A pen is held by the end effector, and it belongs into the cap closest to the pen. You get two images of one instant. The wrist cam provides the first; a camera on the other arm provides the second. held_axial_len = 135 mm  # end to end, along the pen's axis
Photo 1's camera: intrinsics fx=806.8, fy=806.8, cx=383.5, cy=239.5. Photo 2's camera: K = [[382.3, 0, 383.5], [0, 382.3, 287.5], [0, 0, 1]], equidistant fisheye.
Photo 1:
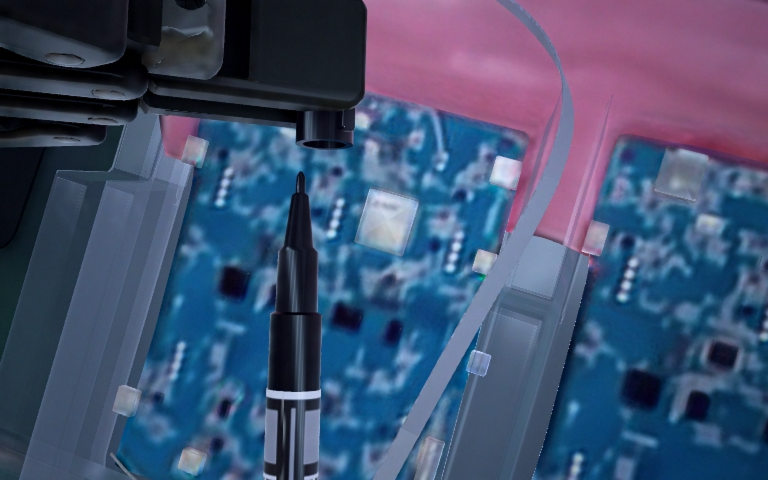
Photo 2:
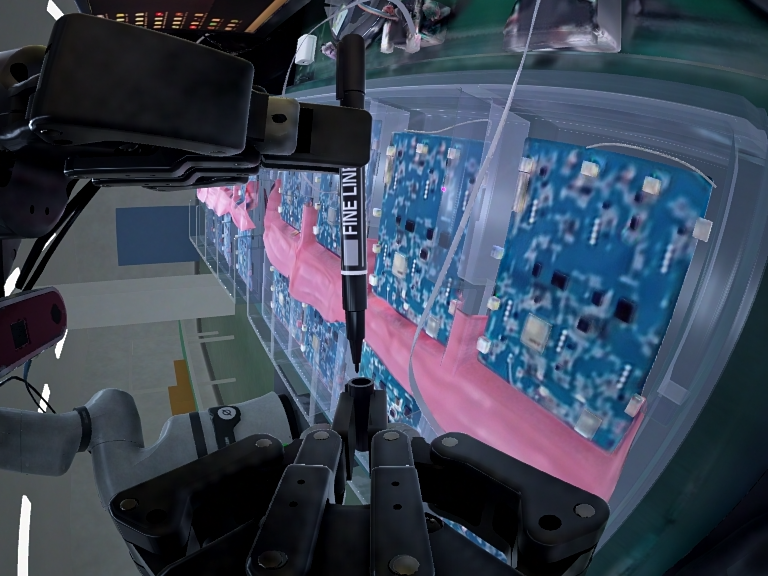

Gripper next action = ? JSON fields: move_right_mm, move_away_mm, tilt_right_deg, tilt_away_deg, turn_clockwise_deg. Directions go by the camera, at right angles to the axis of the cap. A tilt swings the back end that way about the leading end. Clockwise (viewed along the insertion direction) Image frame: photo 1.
{"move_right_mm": 4.1, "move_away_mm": 2.3, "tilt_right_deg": 0, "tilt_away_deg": 0, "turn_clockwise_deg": 0}
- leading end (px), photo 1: [301, 171]
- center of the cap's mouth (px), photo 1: [324, 144]
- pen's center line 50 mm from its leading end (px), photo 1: [291, 444]
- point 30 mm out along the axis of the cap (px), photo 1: [317, 302]
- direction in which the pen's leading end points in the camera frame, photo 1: [0.03, -1.00, 0.07]
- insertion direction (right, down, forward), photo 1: [0.03, -1.00, 0.08]
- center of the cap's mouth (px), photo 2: [361, 382]
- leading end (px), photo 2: [357, 373]
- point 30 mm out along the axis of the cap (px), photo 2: [358, 311]
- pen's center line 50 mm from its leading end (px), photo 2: [353, 246]
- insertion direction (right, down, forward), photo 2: [0.02, 0.99, 0.16]
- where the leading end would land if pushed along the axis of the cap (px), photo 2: [357, 386]
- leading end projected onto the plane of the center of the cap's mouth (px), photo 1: [302, 140]
